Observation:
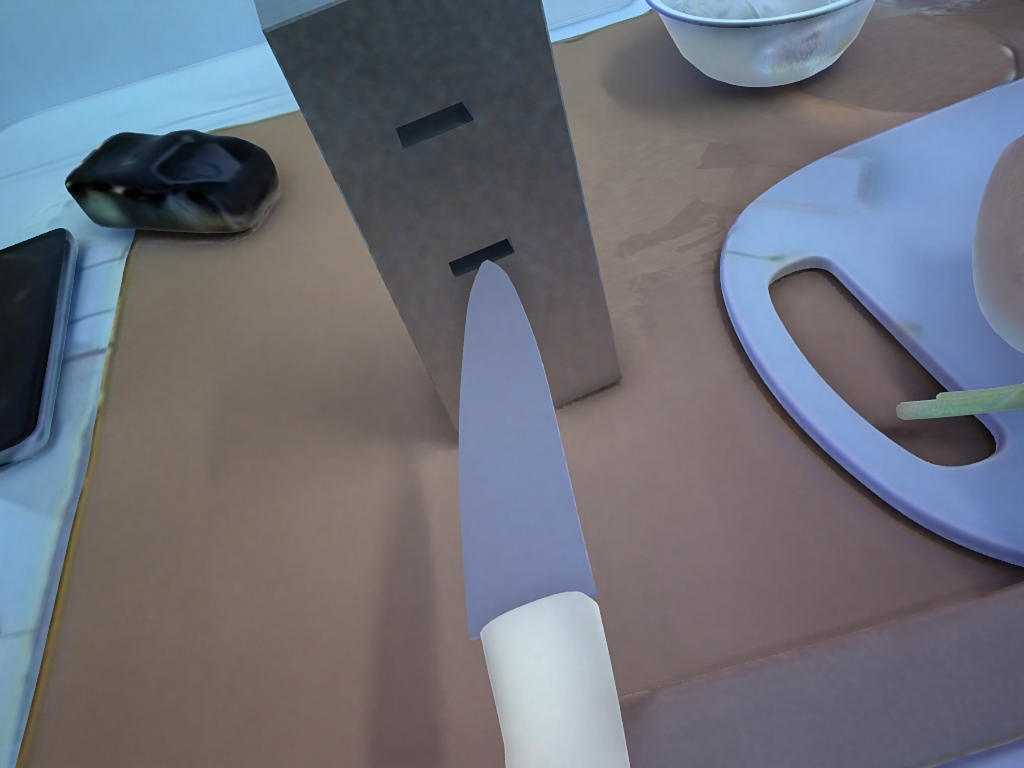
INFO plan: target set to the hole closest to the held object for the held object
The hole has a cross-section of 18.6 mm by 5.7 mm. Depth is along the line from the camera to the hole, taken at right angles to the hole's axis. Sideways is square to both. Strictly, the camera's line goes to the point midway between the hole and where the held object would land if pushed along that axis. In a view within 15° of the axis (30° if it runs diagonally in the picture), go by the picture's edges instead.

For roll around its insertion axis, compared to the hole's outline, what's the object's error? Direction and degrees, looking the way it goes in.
Counterclockwise 9°
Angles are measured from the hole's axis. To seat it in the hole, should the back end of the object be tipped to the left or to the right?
right
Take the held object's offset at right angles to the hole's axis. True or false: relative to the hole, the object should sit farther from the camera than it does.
True
